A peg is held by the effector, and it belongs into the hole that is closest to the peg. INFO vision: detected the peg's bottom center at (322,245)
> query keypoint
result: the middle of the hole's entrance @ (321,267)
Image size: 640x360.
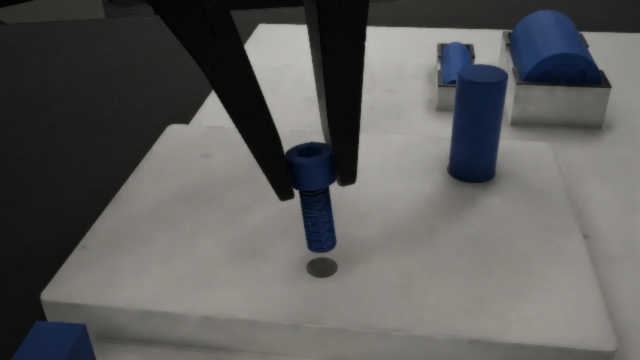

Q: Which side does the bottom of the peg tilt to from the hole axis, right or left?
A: Right
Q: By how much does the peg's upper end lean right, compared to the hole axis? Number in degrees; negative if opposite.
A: -6
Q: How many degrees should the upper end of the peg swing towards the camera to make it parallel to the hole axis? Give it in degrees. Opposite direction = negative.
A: 4
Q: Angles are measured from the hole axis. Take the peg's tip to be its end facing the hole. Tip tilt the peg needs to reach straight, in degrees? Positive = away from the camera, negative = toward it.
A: +4°
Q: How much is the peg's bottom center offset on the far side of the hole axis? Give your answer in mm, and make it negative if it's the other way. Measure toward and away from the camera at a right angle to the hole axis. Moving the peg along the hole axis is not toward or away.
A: -1.8
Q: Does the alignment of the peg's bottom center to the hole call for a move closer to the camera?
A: No
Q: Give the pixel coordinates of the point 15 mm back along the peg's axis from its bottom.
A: (315,198)
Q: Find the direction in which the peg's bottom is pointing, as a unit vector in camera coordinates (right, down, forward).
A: [0.12, 0.88, 0.46]
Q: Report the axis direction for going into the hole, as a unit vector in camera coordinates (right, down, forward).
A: [0.02, 0.85, 0.53]
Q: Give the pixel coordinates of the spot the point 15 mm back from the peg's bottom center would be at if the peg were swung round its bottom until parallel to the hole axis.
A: (320,200)
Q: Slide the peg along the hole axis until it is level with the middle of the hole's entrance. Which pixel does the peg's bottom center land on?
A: (322,271)
